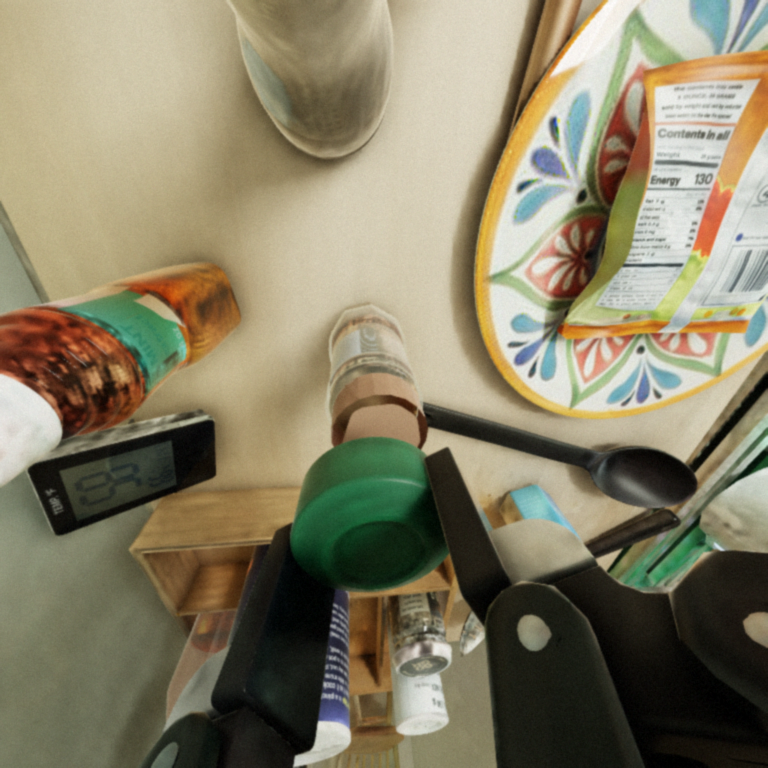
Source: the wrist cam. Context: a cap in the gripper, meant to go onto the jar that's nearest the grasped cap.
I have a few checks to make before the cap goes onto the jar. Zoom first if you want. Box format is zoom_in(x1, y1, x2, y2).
zoom_in(270, 380, 500, 610)
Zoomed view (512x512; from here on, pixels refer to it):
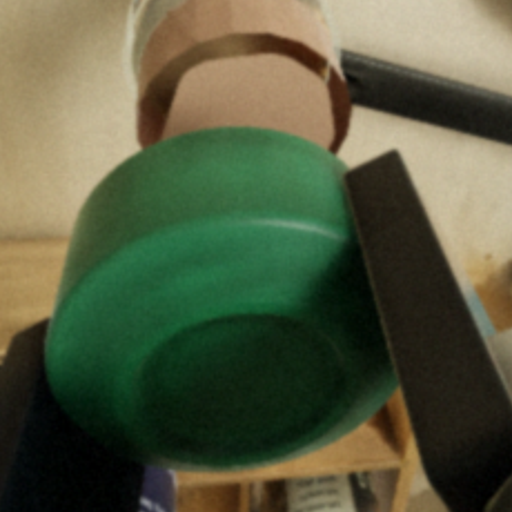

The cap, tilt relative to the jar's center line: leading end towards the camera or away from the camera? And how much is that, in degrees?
away, 3.6 degrees

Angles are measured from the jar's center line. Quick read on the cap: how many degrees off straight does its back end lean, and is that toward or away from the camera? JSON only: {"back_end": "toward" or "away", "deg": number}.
{"back_end": "toward", "deg": 3.6}

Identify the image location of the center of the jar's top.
(248, 129)

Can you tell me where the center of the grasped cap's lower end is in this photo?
(227, 251)

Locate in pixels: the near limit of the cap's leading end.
(210, 126)

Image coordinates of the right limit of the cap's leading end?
(377, 230)

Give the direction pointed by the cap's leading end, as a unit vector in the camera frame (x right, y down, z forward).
[-0.11, -0.44, 0.89]

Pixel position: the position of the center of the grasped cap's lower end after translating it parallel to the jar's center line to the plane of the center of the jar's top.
(217, 131)

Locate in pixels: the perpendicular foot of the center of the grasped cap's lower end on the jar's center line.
(264, 247)
